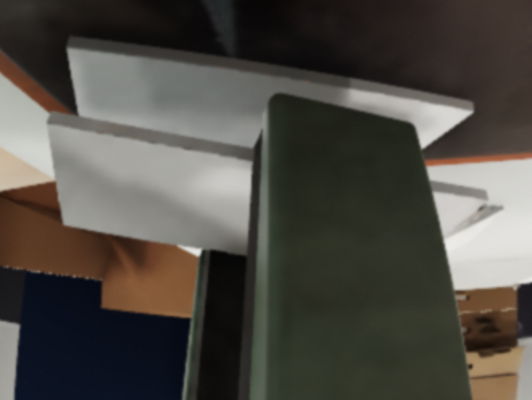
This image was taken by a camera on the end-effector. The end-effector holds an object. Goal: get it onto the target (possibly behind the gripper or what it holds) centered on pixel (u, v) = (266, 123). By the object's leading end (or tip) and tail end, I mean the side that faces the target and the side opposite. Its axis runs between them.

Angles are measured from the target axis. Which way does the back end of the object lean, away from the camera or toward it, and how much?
Toward the camera, 13.2 degrees.

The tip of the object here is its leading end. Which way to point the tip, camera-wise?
Toward the camera.
